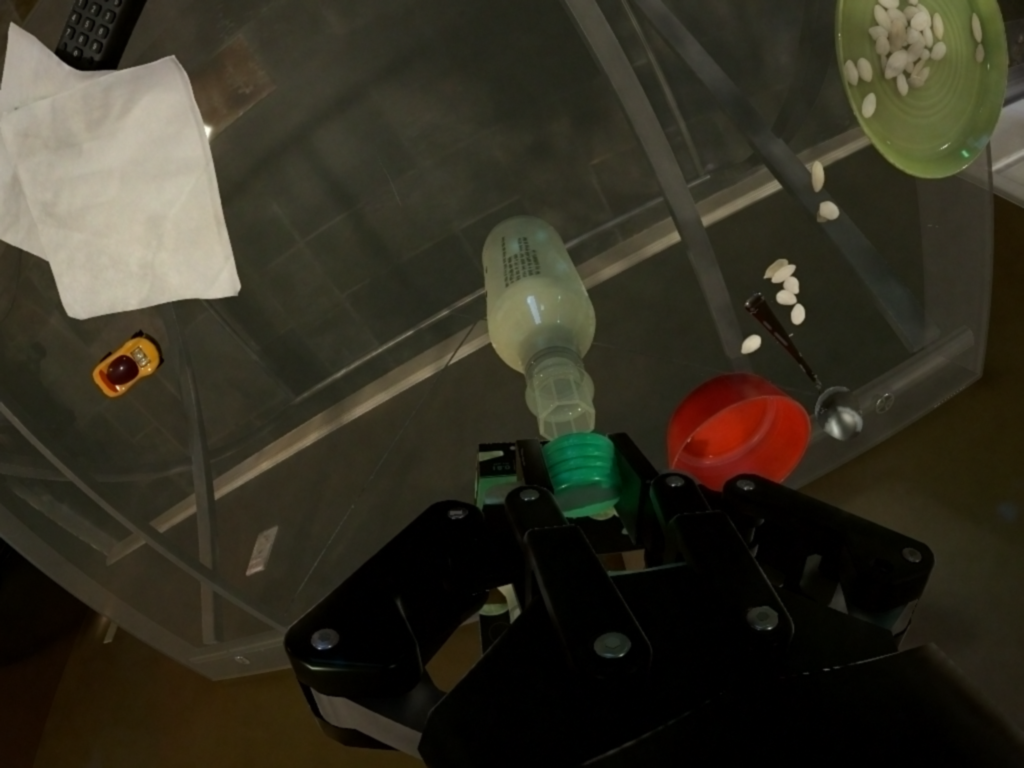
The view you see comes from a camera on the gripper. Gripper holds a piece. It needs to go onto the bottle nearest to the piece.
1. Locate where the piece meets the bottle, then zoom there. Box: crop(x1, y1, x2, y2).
crop(520, 340, 680, 500)
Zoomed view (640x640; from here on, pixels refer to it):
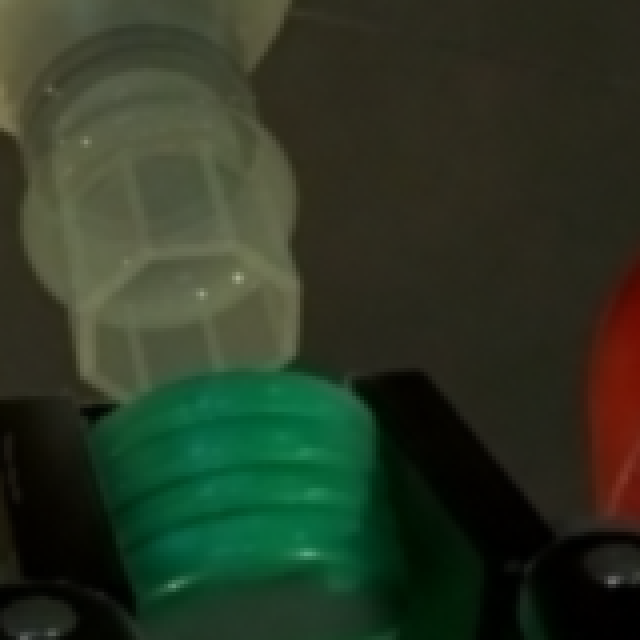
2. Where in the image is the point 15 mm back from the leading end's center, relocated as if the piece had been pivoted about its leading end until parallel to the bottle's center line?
(254, 588)
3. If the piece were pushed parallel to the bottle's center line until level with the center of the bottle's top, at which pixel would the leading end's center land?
(196, 352)
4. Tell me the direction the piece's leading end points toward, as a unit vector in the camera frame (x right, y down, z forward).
[-0.08, -0.77, 0.64]
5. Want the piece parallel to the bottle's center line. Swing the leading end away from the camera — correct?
Yes
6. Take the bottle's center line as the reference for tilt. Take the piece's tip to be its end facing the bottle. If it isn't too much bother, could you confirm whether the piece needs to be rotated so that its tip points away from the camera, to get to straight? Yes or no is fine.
Yes
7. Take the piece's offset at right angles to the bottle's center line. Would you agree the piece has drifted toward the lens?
No
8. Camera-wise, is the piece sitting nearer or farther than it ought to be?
farther
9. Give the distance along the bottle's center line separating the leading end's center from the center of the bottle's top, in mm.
12.6 mm
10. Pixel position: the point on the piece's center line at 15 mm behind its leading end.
(249, 617)
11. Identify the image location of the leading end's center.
(221, 453)
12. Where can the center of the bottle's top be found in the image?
(189, 332)
